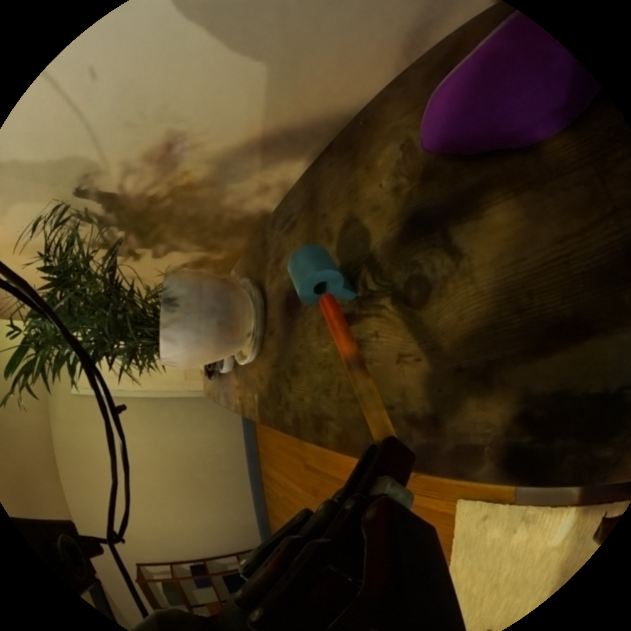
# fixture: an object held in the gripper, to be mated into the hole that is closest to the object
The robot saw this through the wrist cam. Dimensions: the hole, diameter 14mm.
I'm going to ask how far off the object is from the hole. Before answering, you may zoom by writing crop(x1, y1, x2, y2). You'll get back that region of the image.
crop(280, 260, 380, 360)
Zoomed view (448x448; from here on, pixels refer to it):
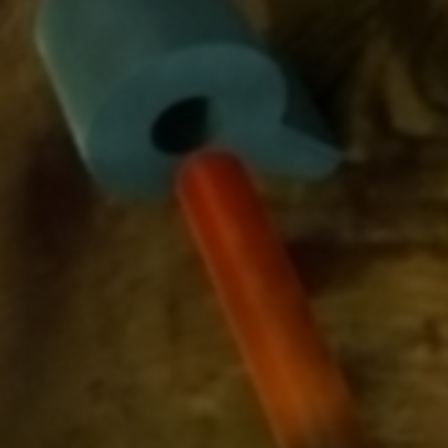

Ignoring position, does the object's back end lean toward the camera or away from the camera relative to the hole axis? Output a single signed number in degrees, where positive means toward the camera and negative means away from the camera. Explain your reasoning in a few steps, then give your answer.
If it were straight, the object would be seen about 52° from end-on
It's seen about 51° from end-on
Its back end leans 52 - 51 = 1° toward the camera, so its leading end points away from the camera
Final answer: +1

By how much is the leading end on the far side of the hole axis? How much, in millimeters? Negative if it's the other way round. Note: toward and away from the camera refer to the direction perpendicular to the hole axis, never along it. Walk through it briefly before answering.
Leading end at (206, 167), hole at (188, 126)
Gap along the axis ≈ 12.4 mm
Pushed straight in, it lands at (181, 116)
Its miss has a component of 12.0 px toward the camera
Scale that way ≈ 3.74 px/mm
Offset = 12.0 / 3.74 = 3.2 mm
Final answer: -3.2

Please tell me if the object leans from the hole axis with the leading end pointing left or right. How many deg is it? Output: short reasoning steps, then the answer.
Leading end at (206, 167)
50 mm back along its center line: (316, 423)
If it were straight, that would be at (330, 421)
The difference has a component of 13.4 px left
At about 7.09 px/mm, that's 13.4 / 7.09 = 1.9 mm
Its back end leans asin(1.9 / 50) = 2° that way, so its leading end points right
Final answer: right, 2°

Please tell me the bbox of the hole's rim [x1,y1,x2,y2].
[149, 95, 225, 154]

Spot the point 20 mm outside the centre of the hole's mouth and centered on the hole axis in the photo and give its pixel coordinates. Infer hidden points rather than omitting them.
(230, 210)

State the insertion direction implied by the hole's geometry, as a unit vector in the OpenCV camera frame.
[-0.33, -0.75, 0.57]

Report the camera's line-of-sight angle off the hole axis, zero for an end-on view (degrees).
50°
